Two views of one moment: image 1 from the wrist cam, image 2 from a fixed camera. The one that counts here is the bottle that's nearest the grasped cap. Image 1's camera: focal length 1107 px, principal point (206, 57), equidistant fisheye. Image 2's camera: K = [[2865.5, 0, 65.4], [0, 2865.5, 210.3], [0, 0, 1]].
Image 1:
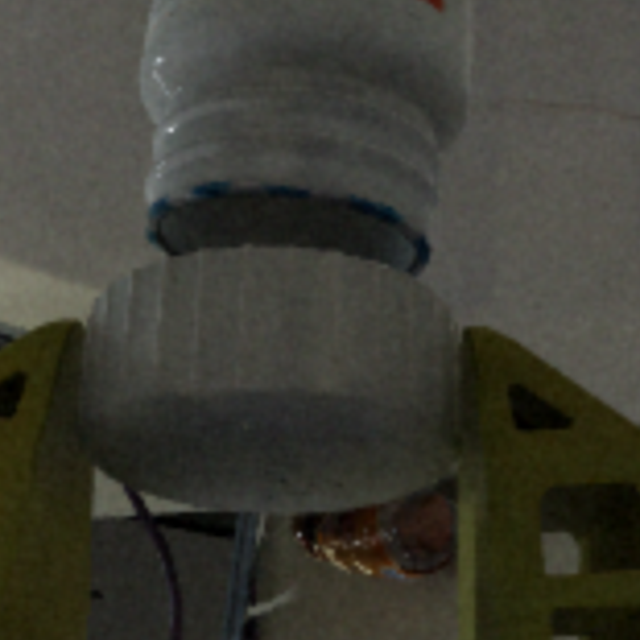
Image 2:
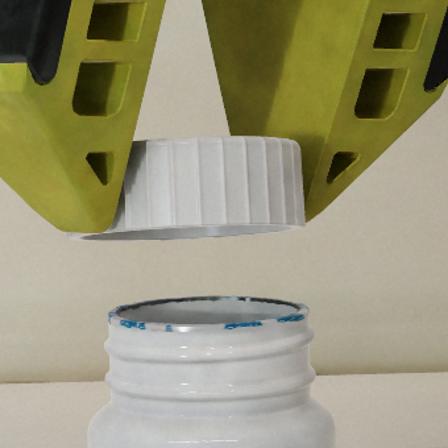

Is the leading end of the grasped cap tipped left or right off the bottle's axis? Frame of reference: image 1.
left
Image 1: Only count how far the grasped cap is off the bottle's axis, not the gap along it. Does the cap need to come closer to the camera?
No.
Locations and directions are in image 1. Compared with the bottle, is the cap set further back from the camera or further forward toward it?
Further forward
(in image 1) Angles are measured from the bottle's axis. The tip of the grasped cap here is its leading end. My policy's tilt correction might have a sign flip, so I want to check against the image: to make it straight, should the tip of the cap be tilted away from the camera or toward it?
The tip should be tilted toward the camera.
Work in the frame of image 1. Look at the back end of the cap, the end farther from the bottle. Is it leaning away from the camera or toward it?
Toward it
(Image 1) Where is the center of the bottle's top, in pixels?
(286, 251)
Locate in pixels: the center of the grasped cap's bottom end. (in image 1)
(272, 337)
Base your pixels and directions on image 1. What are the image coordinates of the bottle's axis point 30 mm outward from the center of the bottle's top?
(256, 491)
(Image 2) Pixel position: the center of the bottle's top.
(208, 309)
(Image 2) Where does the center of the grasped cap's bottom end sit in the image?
(185, 233)
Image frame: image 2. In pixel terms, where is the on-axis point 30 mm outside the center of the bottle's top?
(204, 139)
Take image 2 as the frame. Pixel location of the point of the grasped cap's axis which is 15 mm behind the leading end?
(181, 148)
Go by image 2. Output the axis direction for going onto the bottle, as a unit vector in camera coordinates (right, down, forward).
[0.03, 0.99, 0.11]
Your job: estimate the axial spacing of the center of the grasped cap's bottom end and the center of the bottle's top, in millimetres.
13.0 mm
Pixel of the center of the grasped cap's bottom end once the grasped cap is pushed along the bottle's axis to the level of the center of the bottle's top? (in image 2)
(187, 306)
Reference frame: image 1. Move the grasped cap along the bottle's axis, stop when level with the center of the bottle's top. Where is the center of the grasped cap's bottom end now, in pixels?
(285, 232)
